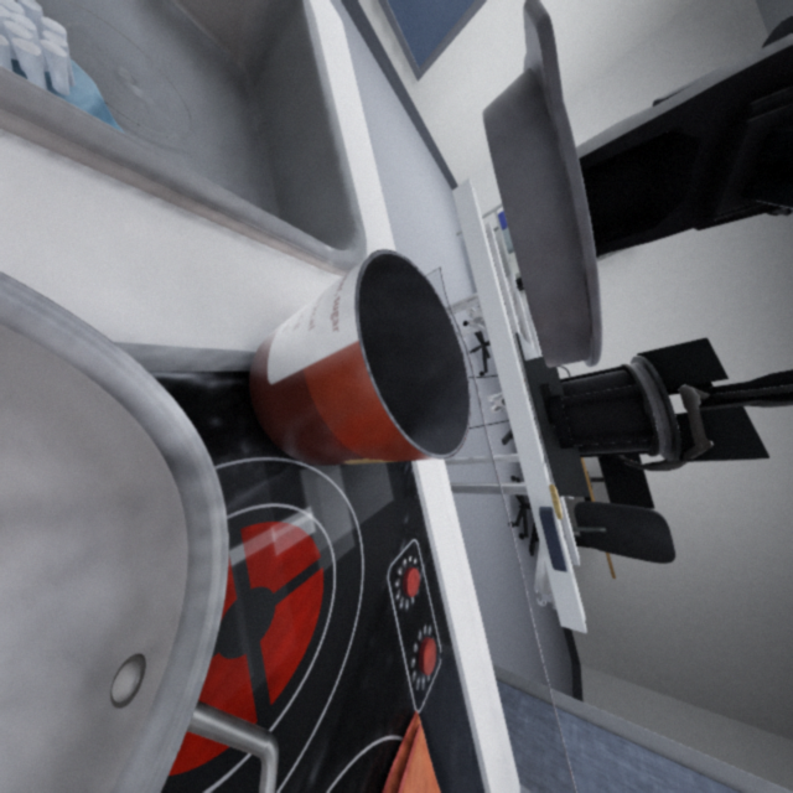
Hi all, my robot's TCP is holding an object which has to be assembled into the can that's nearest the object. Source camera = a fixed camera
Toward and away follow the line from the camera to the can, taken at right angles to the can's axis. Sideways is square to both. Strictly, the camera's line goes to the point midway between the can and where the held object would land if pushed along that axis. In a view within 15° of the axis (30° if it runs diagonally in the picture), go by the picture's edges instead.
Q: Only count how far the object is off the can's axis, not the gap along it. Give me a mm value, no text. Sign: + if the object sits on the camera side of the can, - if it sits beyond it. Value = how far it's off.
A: -11
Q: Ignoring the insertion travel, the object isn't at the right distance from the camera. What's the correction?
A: Bring it closer to the camera.
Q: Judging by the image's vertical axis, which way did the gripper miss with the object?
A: Up
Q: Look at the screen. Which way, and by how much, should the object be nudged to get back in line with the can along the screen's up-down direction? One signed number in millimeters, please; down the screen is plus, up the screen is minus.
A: +15 mm
